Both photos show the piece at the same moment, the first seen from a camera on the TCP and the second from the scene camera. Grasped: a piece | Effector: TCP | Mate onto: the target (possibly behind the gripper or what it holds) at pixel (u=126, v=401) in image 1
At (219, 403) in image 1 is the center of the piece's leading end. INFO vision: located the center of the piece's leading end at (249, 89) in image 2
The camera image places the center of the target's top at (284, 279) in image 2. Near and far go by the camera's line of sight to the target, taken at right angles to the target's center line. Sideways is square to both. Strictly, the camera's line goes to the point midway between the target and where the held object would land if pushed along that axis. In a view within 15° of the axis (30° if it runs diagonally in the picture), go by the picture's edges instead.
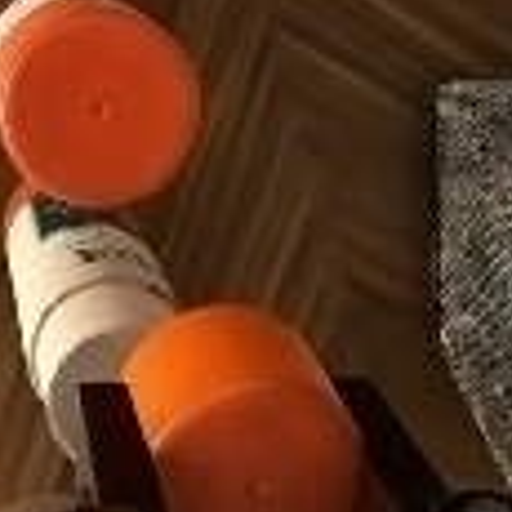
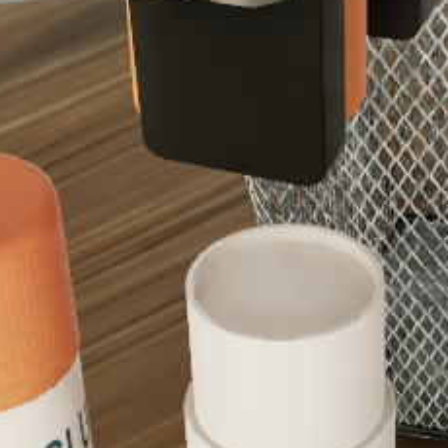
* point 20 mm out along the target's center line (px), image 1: (147, 458)
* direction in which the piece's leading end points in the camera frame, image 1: [-0.02, -0.41, 0.91]
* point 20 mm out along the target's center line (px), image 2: (277, 137)
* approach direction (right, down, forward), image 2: [0.11, 0.78, 0.61]
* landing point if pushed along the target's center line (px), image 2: (257, 225)
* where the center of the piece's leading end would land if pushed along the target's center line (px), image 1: (191, 351)
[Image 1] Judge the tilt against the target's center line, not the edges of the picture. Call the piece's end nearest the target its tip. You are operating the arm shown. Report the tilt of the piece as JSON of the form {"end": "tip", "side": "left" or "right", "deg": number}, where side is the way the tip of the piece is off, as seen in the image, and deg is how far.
{"end": "tip", "side": "right", "deg": 1.5}
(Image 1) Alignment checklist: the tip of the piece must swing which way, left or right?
left
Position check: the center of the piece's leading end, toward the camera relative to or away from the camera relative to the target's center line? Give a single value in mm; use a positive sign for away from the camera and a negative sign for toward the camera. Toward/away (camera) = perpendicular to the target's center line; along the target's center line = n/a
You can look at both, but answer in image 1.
-3
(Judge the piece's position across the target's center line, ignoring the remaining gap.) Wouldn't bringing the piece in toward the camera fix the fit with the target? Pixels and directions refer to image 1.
No
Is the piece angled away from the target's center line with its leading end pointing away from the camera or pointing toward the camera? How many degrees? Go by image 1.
0.8° toward
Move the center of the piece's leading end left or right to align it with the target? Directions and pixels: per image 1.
left
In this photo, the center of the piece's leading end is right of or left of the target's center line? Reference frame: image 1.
right
